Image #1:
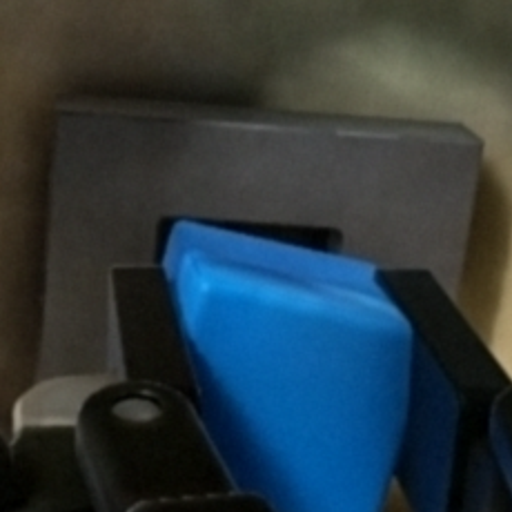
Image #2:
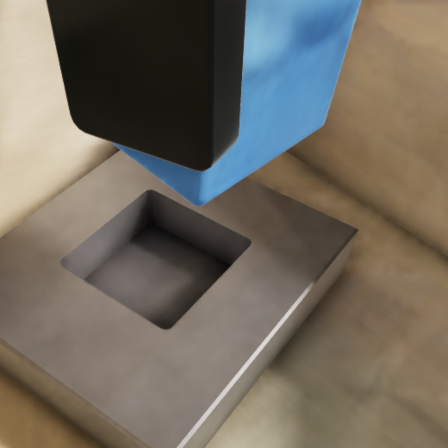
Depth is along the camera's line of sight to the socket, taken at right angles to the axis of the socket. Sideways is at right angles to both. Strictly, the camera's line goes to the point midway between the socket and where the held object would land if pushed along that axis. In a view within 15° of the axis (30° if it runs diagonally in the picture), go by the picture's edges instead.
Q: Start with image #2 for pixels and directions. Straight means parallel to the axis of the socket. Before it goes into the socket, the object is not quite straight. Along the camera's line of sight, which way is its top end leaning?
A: Toward the camera

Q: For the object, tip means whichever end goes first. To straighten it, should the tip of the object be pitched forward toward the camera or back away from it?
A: The tip should be pitched forward toward the camera.

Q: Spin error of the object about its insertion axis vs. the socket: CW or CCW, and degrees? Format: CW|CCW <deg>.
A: CW 9

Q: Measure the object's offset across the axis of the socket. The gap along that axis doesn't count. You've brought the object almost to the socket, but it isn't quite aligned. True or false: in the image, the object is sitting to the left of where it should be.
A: False

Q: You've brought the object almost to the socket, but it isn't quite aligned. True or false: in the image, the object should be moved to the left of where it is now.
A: True

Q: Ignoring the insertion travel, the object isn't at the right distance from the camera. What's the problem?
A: It's too close to the camera.

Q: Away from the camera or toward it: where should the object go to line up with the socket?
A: Away from it
